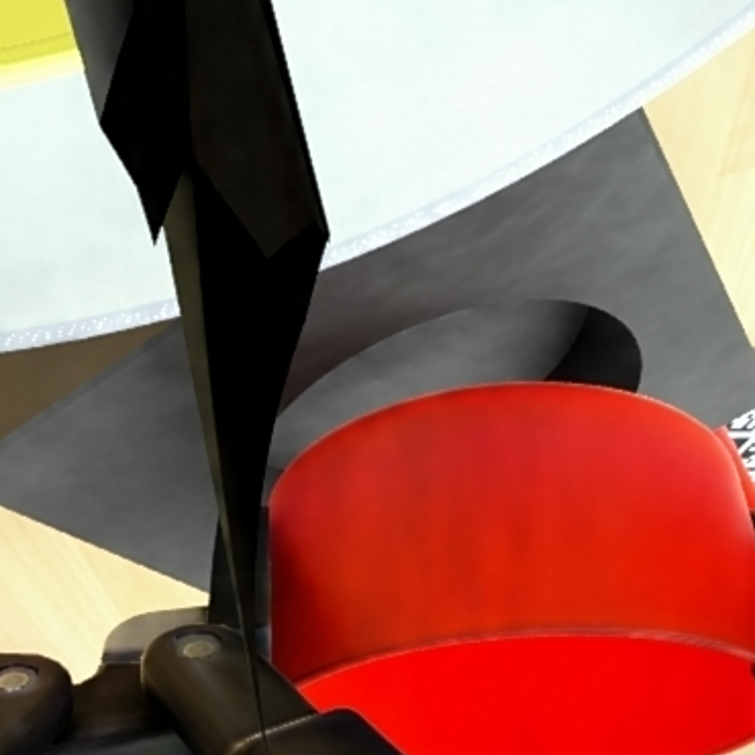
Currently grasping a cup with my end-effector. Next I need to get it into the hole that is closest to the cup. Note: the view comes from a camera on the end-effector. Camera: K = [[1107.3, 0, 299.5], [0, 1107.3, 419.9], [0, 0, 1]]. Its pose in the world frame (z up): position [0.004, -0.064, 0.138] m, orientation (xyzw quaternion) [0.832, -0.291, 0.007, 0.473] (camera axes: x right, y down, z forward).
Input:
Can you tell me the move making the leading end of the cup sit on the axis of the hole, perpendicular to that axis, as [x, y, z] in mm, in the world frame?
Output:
[-7.4, -20.7, 0.0]

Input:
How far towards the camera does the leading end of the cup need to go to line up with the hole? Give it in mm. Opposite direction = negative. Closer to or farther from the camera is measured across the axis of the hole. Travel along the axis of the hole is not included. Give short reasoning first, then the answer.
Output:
Leading end at [494, 500], hole at [445, 445]
Gap along the axis ≈ 24.8 mm
Pushed straight in, it lands at [437, 378]
Its miss has a component of 63.9 px towards the camera
Scale that way ≈ 2.94 px/mm
Offset = 63.9 / 2.94 = 21.7 mm
Answer: -21.7

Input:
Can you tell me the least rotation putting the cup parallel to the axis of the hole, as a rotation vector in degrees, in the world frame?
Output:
[5, 16, 0]

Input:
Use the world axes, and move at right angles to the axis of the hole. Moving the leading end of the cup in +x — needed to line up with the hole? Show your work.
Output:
Move right ≈ -3.6 mm, along [0.98, -0.18, 0.00]
Move away from the camera ≈ 21.7 mm, along [-0.18, -0.98, 0.00]
x: -3.6 × 0.98 + 21.7 × -0.18 = -7.4 mm
Answer: no

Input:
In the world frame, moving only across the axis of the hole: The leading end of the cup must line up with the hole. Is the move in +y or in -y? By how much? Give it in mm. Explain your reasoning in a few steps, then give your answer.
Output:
Move right ≈ -3.6 mm, along [0.98, -0.18, 0.00]
Move away from the camera ≈ 21.7 mm, along [-0.18, -0.98, 0.00]
y: -3.6 × -0.18 + 21.7 × -0.98 = -20.6 mm
Answer: 20.6 mm -y

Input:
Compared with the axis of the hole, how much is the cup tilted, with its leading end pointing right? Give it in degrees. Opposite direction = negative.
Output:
16

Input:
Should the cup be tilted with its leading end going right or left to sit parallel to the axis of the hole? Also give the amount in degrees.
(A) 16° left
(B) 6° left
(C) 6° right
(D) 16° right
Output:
A

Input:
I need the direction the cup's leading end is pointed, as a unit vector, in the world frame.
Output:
[0.27, -0.09, -0.96]

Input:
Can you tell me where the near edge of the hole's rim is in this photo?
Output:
[392, 334]

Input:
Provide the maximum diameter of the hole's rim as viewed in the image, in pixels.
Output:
424

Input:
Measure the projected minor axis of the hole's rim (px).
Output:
211

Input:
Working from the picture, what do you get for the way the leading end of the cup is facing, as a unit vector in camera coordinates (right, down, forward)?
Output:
[-0.01, -0.85, 0.53]

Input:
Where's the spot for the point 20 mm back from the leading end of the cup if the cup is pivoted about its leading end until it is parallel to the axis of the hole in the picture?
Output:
[547, 613]
